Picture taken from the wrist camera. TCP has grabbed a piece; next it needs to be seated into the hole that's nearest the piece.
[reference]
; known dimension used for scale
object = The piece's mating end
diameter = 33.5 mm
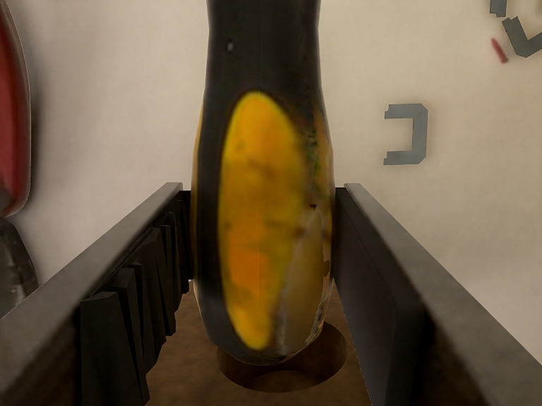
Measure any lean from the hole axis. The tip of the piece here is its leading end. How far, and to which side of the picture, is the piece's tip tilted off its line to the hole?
5° to the left

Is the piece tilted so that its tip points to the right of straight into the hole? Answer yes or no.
no

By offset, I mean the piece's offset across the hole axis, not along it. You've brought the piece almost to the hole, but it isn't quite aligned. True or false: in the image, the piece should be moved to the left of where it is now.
False

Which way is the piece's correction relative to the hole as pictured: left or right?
Right

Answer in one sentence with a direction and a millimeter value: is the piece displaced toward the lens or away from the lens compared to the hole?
It is displaced 3.7 mm toward the lens.

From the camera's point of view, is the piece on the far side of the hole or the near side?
The near side
